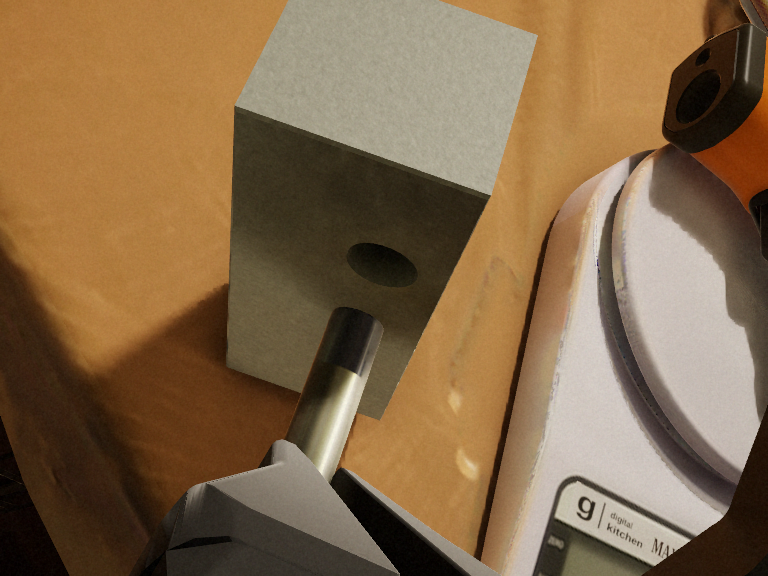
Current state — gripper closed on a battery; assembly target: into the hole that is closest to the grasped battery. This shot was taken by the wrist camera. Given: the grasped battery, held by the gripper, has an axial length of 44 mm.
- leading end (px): (360, 315)
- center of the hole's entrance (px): (381, 265)
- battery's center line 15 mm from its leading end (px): (334, 386)
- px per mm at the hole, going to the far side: 2.7
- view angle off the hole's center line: 59 deg
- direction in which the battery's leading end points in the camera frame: [0.29, -0.84, 0.46]
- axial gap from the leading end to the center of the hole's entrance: 10 mm
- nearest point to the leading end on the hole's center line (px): (366, 310)
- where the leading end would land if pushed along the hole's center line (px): (375, 271)

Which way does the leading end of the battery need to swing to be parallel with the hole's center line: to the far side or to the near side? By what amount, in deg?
2 deg to the far side

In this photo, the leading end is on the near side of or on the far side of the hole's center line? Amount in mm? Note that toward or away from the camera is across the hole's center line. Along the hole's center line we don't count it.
3 mm to the far side

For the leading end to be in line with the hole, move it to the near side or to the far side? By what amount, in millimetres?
3 mm to the near side
